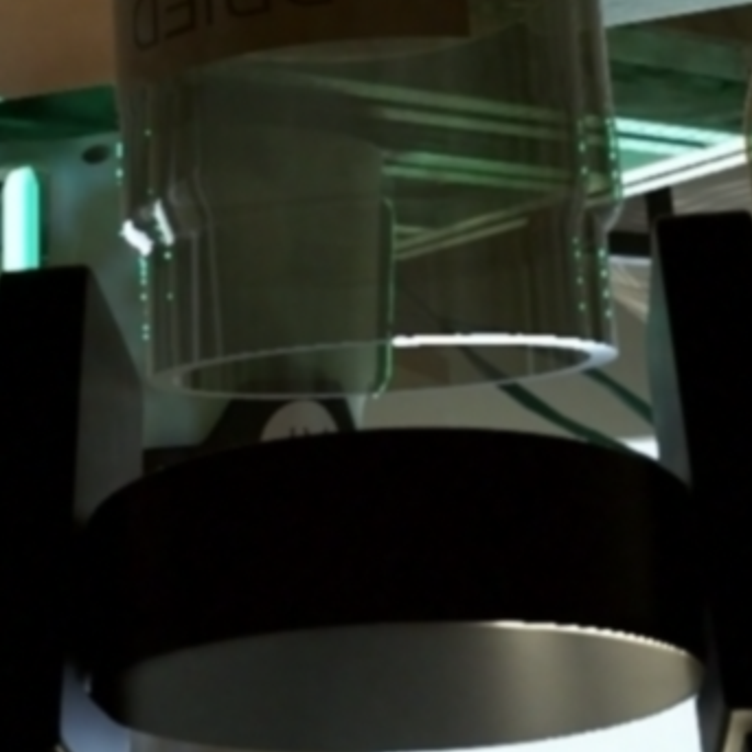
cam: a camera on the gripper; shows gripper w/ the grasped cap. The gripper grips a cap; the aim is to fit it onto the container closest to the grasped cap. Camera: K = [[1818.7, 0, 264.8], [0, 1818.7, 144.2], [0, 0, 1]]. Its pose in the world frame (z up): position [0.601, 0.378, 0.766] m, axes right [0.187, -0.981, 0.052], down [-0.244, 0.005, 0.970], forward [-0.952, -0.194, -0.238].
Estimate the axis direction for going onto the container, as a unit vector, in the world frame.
[0.00, 0.00, -1.00]
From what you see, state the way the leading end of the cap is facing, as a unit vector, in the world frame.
[-0.25, -0.08, -0.97]
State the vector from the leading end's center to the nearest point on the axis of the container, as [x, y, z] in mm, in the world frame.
[-13.6, -3.8, 0.0]
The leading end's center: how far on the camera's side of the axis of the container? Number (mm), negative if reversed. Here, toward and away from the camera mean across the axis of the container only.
14.1
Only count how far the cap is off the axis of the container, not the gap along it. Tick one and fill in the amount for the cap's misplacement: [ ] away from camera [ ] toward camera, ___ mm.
Toward camera, 14.1 mm
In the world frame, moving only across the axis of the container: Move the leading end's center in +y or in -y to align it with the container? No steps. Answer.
-y
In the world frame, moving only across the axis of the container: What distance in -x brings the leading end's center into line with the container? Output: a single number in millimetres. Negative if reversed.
13.6
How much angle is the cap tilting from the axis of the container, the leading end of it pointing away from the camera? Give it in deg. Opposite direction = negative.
15
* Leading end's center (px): (389, 528)
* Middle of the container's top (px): (381, 370)
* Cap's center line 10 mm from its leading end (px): (396, 668)
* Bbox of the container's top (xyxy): [150, 336, 618, 398]
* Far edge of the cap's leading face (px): (393, 606)
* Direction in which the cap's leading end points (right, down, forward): [-0.02, -0.88, 0.48]
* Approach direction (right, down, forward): [-0.05, -0.97, 0.24]
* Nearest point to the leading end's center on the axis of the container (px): (392, 533)
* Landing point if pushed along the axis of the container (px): (377, 349)
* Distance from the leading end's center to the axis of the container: 14.1 mm
